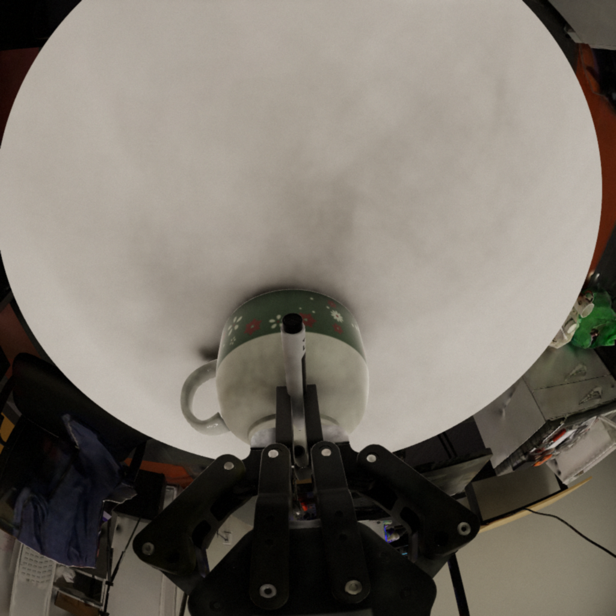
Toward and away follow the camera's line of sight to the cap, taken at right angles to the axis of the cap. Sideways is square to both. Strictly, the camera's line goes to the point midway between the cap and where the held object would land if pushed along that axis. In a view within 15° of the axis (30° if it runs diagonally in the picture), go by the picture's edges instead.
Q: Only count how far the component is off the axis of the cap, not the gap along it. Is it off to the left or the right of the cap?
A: right
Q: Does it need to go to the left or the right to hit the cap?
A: left
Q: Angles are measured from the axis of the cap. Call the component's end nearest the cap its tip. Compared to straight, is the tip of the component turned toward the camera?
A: No
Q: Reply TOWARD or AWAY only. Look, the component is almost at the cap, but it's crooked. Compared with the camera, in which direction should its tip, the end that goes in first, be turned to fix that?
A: TOWARD
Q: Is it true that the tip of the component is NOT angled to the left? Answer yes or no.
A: no
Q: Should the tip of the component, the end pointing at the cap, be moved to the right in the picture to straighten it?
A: Yes
